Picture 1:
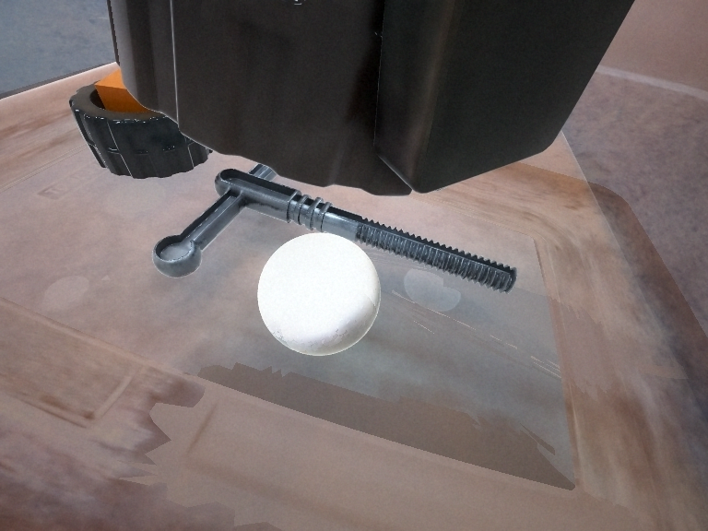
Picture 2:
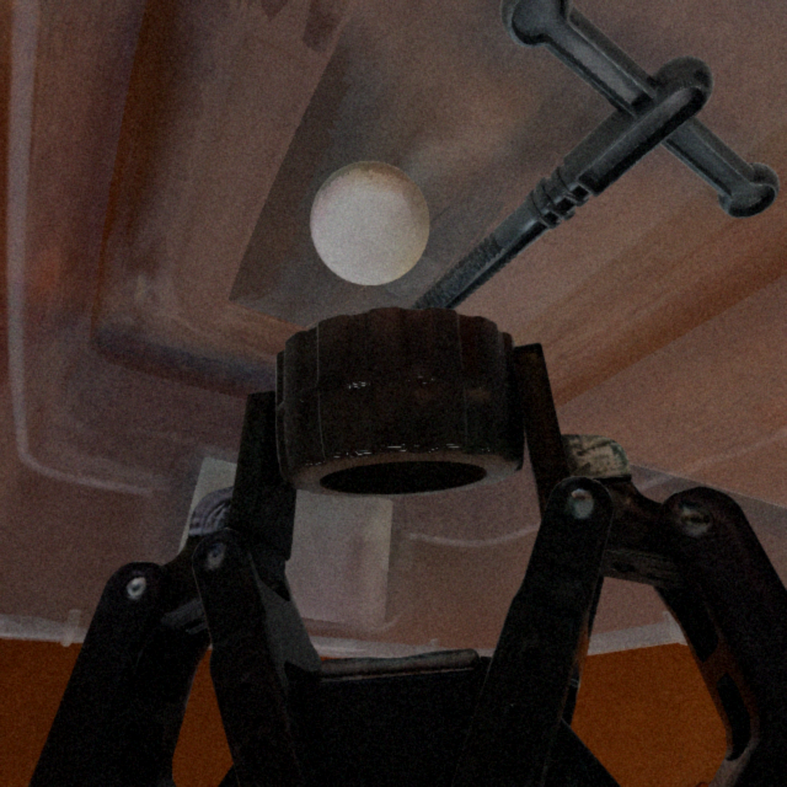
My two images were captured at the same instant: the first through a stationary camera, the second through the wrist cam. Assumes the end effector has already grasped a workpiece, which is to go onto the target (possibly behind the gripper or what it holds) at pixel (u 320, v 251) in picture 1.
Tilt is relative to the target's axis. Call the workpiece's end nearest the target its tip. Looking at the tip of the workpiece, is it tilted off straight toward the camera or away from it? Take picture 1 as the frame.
Toward

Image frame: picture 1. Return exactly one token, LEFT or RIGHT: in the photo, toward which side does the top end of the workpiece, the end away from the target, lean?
RIGHT

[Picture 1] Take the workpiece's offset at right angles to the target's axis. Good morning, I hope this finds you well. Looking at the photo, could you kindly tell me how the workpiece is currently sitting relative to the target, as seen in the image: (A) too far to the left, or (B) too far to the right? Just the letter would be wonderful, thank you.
A

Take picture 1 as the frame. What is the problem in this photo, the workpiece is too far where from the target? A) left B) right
A

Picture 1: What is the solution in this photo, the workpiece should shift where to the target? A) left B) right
B

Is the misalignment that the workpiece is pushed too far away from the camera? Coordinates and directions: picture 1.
Yes

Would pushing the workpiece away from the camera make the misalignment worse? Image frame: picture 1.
Yes
